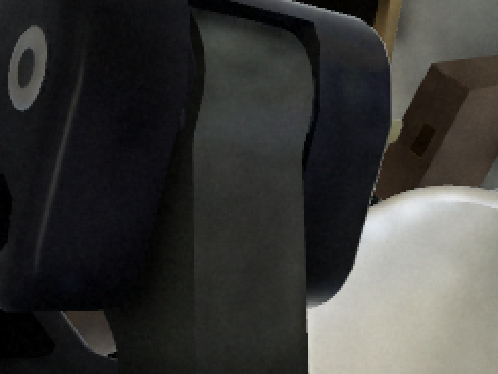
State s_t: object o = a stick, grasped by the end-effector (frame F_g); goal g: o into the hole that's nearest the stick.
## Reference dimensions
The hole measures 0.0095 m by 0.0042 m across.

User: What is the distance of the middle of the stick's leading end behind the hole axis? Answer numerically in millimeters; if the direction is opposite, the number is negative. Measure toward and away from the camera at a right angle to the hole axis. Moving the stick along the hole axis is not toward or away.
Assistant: 2.0
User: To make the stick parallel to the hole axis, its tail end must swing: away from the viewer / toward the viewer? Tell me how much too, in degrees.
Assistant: Can't tell exactly from this view: somewhere between 31° toward and 13° away. A closer look or another angle would help.
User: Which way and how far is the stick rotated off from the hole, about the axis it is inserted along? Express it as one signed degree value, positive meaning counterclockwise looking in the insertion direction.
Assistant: +10°
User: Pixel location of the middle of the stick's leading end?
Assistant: (398, 129)
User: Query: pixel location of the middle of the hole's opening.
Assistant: (423, 140)
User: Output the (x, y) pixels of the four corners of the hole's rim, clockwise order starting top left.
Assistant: (424, 122), (436, 130), (421, 158), (409, 150)
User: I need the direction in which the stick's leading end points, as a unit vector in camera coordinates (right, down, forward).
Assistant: [0.44, -0.12, 0.89]
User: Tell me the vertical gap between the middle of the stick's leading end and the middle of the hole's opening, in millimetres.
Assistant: 8.6 mm
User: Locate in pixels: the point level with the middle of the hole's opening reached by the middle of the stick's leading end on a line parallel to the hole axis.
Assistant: (412, 125)
